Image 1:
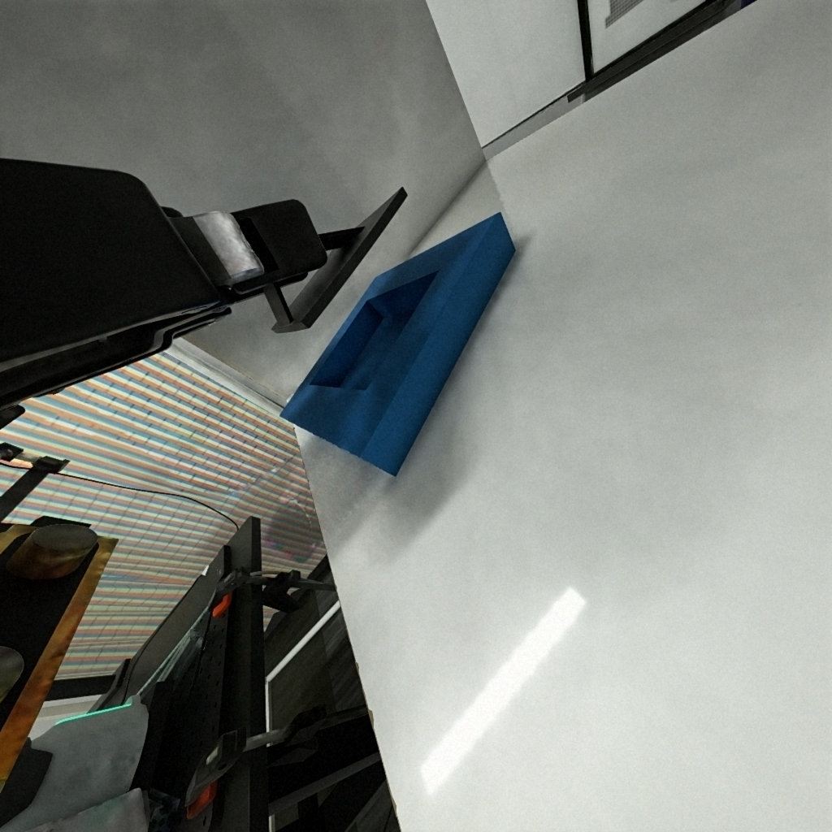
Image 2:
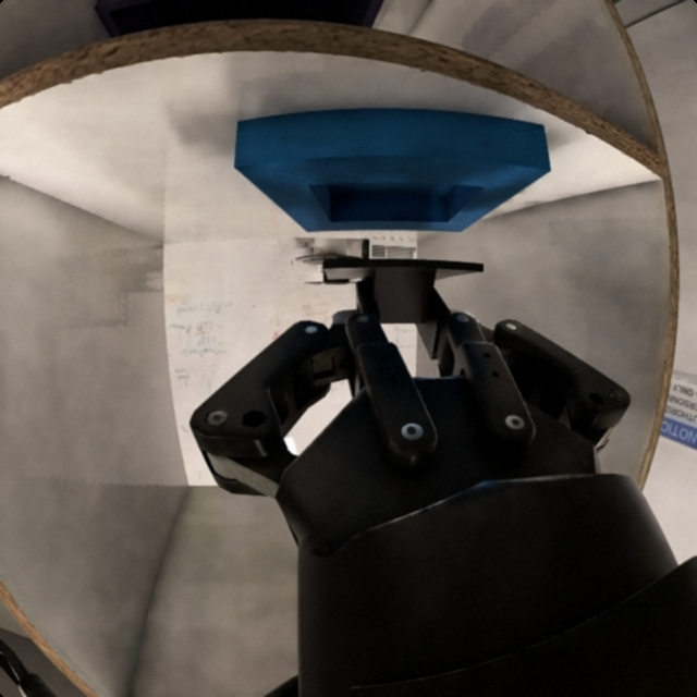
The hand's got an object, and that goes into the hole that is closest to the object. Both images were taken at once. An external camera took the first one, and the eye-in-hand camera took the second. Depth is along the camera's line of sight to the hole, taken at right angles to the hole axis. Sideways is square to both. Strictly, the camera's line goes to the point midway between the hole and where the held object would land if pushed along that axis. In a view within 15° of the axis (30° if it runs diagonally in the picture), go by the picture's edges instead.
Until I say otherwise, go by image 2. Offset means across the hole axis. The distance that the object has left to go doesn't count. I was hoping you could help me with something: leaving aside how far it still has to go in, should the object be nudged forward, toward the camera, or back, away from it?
forward

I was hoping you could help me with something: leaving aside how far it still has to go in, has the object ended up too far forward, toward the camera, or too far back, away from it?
back
